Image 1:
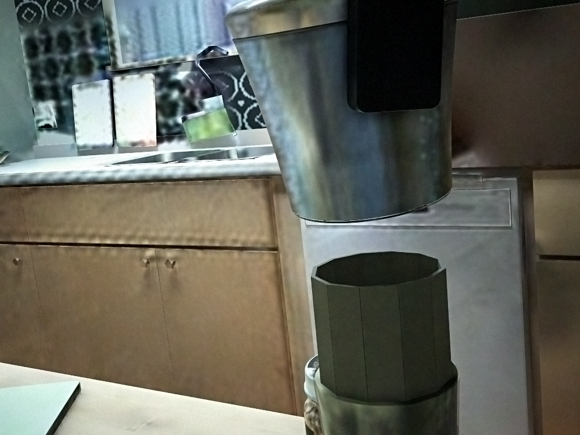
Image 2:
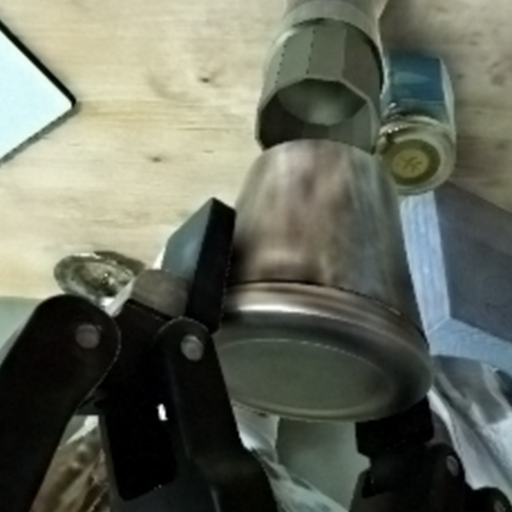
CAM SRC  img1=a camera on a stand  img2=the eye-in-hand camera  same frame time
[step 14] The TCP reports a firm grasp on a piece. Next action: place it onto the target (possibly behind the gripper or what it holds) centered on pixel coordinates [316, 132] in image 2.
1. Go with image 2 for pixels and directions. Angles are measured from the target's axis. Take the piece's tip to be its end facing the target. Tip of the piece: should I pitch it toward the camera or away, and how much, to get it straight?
Away, 7°
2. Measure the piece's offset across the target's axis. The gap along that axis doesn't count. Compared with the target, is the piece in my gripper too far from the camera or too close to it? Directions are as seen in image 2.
It's too far from the camera.
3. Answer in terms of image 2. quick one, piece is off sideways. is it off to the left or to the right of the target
to the right
